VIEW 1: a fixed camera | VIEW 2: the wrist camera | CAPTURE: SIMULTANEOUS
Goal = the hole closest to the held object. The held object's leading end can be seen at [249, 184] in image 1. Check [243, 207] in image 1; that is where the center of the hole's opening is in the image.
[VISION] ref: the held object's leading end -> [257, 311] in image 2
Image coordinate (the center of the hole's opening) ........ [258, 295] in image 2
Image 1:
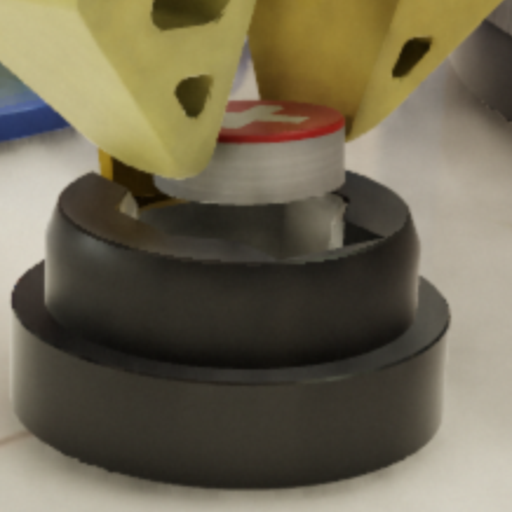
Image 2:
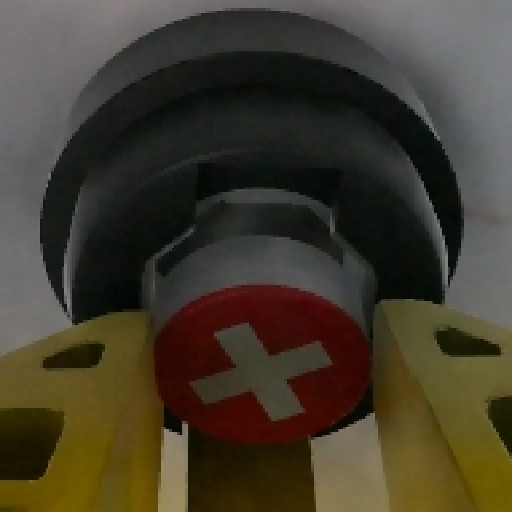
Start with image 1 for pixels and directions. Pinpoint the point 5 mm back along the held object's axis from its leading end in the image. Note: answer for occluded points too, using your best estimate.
[248, 141]
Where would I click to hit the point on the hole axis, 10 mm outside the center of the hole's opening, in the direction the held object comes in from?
[247, 125]
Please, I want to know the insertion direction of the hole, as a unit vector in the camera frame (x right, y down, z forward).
[-0.01, 0.94, 0.34]
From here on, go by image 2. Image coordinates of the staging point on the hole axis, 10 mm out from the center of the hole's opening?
[264, 363]
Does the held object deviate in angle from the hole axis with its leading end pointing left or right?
right
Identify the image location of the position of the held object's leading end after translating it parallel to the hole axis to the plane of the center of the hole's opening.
[255, 292]
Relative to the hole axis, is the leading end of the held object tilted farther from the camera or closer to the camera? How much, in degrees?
6° closer
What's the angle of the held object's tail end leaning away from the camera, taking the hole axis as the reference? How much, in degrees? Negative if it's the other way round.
6
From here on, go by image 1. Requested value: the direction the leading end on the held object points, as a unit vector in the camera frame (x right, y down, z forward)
[0.03, 0.97, 0.25]
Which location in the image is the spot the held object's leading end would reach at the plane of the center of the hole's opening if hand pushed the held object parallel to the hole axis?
[248, 208]
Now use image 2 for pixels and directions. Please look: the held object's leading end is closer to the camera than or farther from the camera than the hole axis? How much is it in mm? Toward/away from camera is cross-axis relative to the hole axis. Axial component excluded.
0.5 mm closer
